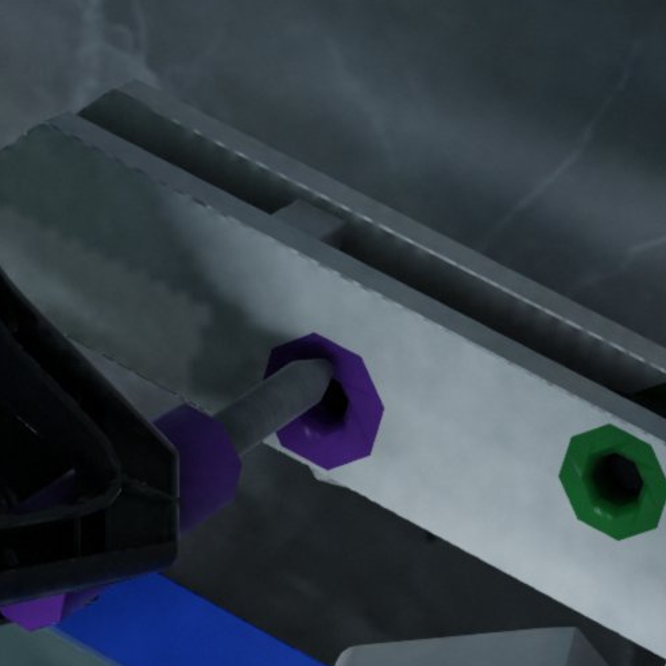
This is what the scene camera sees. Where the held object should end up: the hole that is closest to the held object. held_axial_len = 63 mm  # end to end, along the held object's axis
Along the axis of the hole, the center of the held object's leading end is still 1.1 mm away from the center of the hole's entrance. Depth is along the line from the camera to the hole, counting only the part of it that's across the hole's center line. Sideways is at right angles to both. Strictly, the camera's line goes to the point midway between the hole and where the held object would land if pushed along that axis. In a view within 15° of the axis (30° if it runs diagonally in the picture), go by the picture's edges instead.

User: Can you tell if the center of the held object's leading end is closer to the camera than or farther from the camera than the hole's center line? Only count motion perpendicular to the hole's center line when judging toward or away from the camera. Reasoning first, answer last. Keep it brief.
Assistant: Leading end at (326, 367), hole at (321, 401)
Gap along the axis ≈ 1.1 mm
Pushed straight in, it lands at (331, 364)
Its miss has a component of 28.0 px closer to the camera
Scale that way ≈ 6.44 px/mm
Offset = 28.0 / 6.44 = 4.3 mm
Answer: Closer
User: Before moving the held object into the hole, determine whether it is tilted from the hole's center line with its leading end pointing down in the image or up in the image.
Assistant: Up
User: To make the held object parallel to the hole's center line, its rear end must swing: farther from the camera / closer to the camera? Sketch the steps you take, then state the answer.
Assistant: Leading end at (326, 367)
30 mm back along its center line: (187, 462)
If it were straight, that would be at (200, 446)
The difference has a component of 20.4 px farther from the camera
At about 6.61 px/mm, that's 20.4 / 6.61 = 3.1 mm
Its rear end leans asin(3.1 / 30) = 6° that way, so its leading end points closer to the camera
Answer: Closer
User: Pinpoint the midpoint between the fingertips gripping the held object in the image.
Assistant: (114, 523)
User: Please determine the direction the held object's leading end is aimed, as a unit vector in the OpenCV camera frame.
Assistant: [0.55, -0.38, 0.75]
